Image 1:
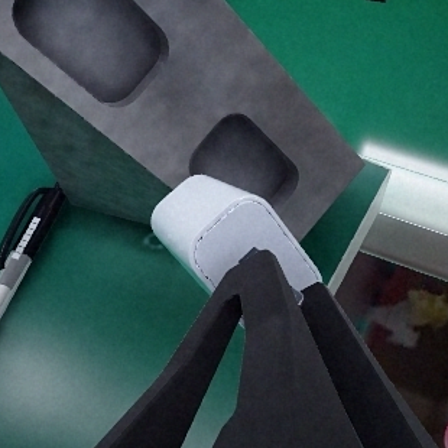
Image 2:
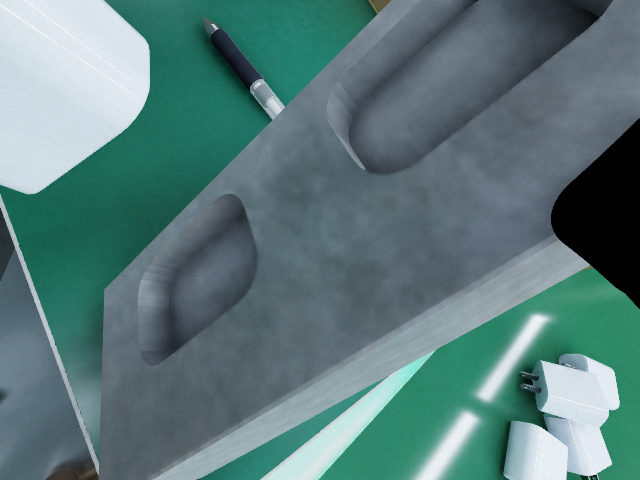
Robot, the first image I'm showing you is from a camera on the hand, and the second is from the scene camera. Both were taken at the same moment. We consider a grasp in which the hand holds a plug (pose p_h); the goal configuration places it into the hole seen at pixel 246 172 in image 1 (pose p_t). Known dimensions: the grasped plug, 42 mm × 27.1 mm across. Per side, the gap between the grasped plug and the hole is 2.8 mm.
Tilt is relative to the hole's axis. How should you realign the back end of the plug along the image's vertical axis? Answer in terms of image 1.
Tilt it down

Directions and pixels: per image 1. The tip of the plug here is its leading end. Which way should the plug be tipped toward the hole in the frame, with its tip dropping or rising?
rising

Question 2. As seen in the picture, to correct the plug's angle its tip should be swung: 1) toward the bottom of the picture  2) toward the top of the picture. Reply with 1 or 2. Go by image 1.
2

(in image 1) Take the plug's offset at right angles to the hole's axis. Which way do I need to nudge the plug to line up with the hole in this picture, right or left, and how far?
Right, 28.2 mm

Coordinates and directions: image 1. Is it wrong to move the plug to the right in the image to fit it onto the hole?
No

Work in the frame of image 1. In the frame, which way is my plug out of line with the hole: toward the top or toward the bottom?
bottom

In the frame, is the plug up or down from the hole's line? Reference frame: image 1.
It's down from the line in the frame.

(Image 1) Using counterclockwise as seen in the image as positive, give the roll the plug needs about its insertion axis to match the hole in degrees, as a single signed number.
11

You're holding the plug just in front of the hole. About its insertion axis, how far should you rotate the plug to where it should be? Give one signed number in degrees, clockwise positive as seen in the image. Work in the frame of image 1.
-11°

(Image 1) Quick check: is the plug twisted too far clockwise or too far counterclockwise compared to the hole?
clockwise

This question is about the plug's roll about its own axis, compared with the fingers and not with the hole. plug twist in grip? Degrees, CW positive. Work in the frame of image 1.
+10°

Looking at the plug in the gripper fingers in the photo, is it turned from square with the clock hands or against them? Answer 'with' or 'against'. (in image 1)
with
